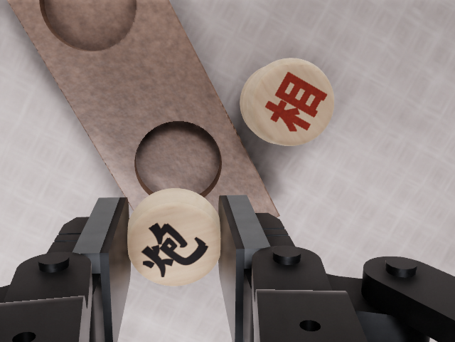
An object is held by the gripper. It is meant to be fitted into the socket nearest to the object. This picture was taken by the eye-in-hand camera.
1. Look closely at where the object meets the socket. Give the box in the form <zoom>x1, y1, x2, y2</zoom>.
<zoom>0, 82, 260, 342</zoom>
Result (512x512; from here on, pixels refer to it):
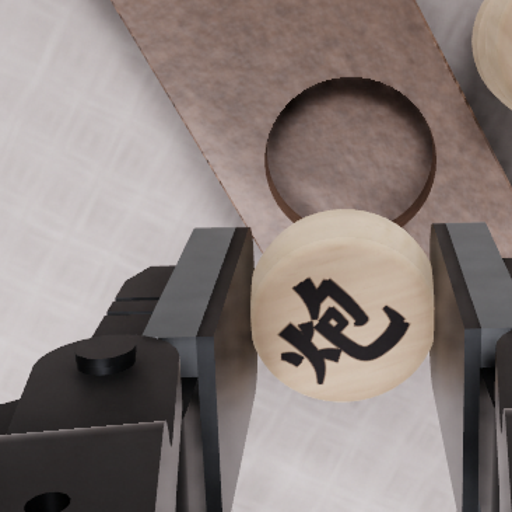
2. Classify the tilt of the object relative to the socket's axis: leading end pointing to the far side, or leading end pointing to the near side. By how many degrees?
8° to the near side
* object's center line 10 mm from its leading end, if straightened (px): [345, 313]
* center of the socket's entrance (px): [351, 162]
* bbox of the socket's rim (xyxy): [264, 77, 436, 244]
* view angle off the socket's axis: 13°
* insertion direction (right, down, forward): [-0.11, -0.24, 0.96]
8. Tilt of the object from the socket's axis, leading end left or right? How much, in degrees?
1° right
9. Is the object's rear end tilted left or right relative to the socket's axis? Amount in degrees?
1° left
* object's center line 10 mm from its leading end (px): [344, 323]
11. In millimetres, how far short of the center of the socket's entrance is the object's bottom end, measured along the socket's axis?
Unclear from nearly end-on: roughly 22 to 40 mm. A look from the side would help.
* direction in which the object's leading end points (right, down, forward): [-0.09, -0.38, 0.92]
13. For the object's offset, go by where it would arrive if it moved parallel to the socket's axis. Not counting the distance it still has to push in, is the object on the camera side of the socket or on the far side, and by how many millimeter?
On the far side, 10.1 mm.
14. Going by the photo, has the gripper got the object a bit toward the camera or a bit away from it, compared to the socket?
A bit away from the camera, 10.1 mm.
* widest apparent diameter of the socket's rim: 172 px
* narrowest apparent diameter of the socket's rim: 166 px
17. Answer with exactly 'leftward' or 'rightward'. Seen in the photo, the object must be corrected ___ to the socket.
rightward
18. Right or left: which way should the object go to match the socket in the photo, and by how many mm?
Right, 2.1 mm
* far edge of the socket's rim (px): [356, 243]
